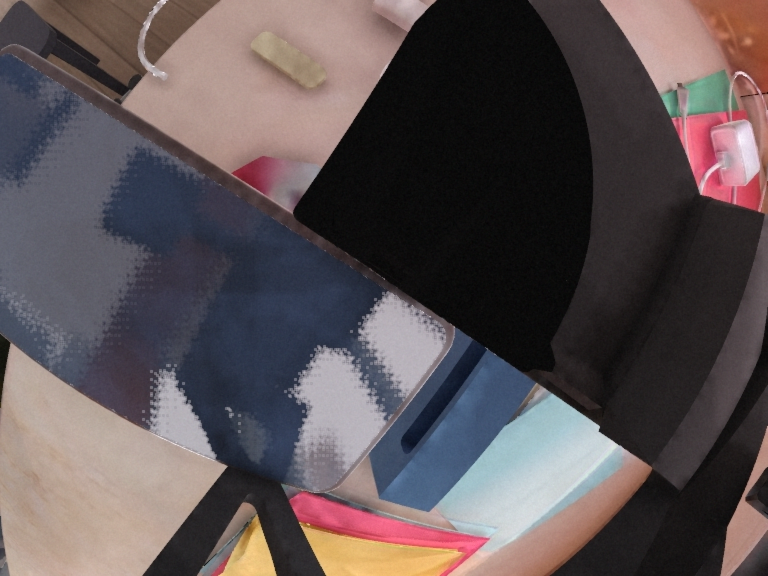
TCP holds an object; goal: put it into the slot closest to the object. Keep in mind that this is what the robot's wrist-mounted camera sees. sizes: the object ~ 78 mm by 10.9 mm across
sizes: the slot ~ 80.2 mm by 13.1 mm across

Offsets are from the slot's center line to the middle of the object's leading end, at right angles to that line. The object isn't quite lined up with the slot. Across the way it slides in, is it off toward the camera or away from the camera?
toward
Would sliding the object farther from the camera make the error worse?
No
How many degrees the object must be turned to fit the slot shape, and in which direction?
2° counterclockwise
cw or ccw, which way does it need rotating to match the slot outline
ccw
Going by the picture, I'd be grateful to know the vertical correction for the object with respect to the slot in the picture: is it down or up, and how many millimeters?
Up, 23.8 mm
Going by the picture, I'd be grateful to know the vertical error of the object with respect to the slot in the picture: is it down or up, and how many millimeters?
Down, 23.8 mm
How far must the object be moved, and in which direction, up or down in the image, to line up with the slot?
23.8 mm up
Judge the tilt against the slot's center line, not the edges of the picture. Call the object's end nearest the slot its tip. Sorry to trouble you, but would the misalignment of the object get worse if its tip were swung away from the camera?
Yes
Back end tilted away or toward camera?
toward
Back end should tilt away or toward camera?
away
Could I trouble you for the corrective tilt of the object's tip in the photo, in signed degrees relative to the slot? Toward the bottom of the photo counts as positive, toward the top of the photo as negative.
+2°
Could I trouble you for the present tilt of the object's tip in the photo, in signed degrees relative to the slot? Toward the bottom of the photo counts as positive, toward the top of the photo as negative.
-2°
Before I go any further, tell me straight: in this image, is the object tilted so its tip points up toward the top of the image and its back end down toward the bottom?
Yes
